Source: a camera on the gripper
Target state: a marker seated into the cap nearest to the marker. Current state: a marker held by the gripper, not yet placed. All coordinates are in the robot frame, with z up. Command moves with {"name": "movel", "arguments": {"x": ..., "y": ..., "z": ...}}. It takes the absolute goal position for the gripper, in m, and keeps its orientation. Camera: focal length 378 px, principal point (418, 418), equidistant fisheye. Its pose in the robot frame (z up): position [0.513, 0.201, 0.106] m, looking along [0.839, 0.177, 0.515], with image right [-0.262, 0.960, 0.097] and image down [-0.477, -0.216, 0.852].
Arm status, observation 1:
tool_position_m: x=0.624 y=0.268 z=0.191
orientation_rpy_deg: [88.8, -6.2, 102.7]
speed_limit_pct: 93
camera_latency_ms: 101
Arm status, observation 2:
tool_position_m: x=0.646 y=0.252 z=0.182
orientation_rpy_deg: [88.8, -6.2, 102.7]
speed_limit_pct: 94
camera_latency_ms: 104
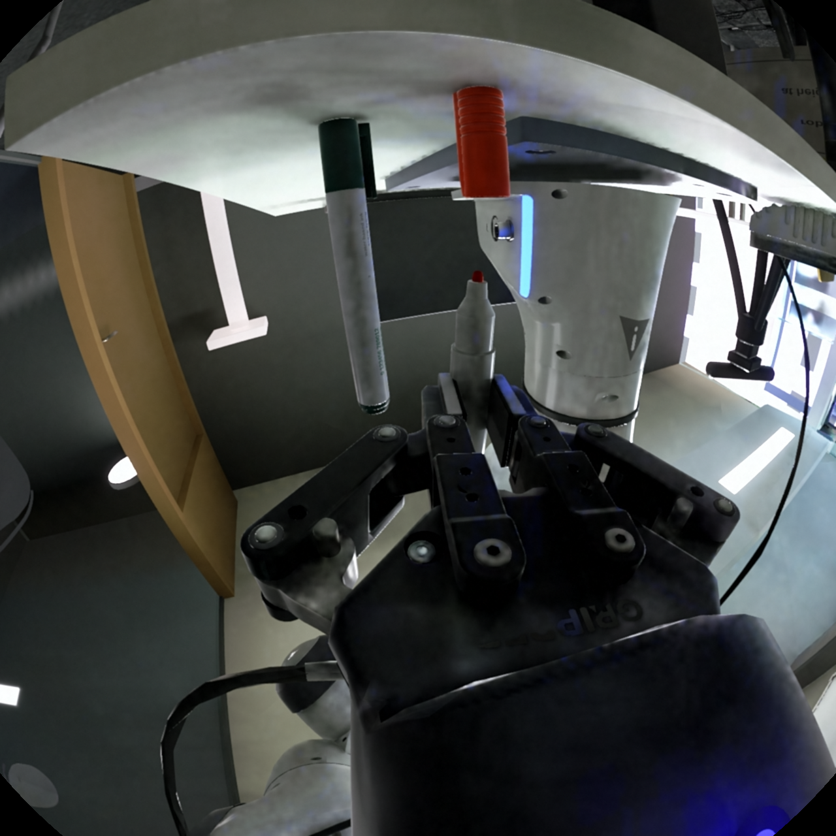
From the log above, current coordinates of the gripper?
x=0.646 y=0.252 z=0.182
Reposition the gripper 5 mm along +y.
{"name": "movel", "arguments": {"x": 0.646, "y": 0.257, "z": 0.182}}
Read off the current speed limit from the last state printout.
94%
